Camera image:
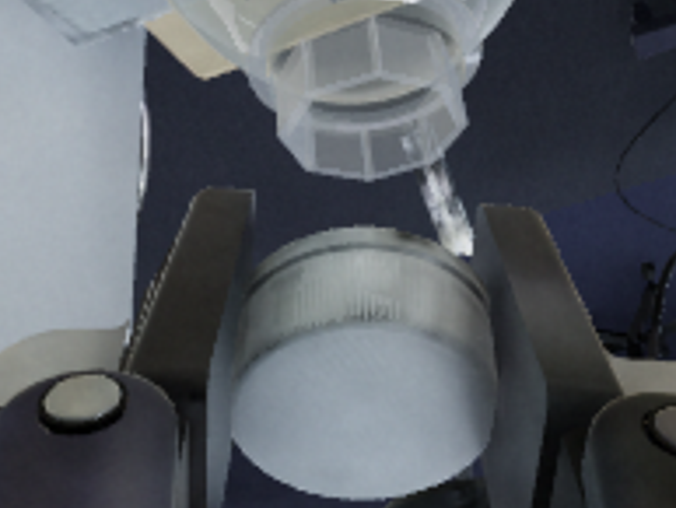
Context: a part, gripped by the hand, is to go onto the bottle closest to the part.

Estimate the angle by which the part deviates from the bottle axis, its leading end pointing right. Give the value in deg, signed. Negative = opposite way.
4
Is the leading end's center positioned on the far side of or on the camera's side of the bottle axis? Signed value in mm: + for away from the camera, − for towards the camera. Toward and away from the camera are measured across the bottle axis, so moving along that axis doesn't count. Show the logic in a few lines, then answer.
Leading end at [363, 327], bottle at [374, 130]
Gap along the axis ≈ 23.9 mm
Pushed straight on, it lands at [344, 146]
Its miss has a component of 12.6 px away from the camera
Scale that way ≈ 4.55 px/mm
Offset = 12.6 / 4.55 = 2.8 mm
Answer: 2.8
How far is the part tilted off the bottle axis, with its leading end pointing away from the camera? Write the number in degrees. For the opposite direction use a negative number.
22
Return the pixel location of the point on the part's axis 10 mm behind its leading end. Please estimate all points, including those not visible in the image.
[363, 401]
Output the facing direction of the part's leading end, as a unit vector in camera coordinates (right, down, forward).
[-0.02, -0.53, 0.85]
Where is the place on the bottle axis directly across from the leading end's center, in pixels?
[397, 312]
